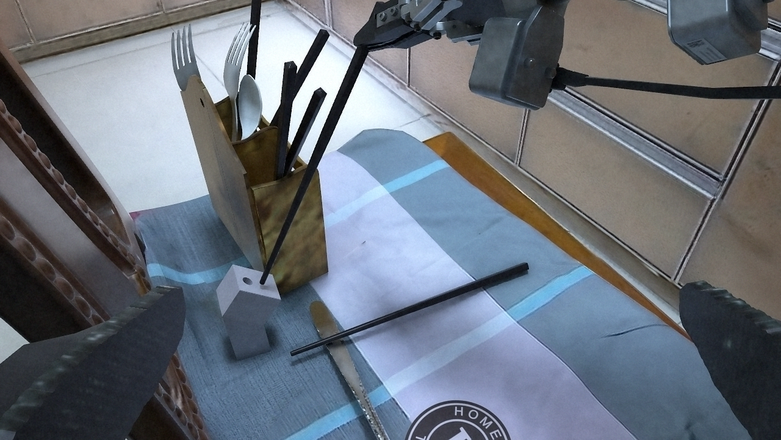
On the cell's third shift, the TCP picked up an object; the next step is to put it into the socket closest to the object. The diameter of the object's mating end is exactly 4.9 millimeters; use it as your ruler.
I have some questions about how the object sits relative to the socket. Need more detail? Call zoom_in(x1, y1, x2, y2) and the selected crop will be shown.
zoom_in(200, 220, 300, 320)
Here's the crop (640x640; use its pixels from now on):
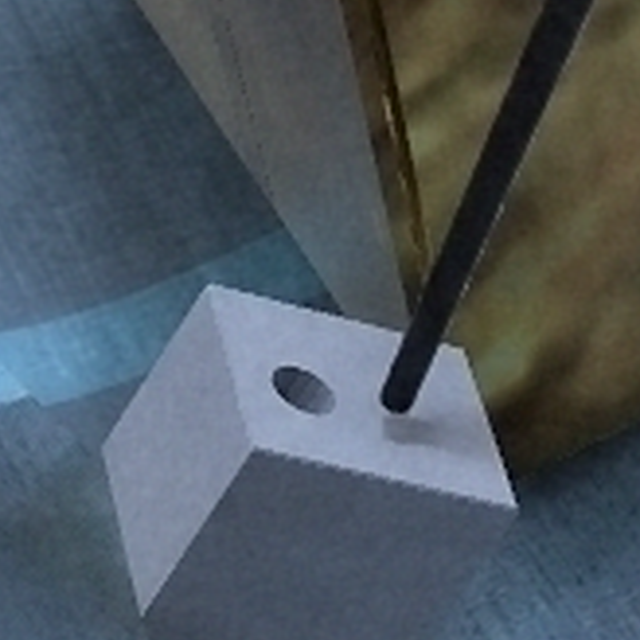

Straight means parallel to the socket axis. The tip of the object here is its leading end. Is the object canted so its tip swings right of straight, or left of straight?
Right

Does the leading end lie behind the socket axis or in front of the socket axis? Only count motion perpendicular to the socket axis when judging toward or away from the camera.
Behind

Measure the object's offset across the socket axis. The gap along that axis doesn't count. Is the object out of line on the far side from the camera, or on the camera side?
On the far side from the camera, 2 mm.
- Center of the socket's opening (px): (303, 390)
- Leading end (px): (393, 405)
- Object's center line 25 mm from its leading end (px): (461, 249)
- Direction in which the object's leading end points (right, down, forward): [-0.42, 0.84, 0.35]
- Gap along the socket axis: 4 mm
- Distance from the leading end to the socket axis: 11 mm
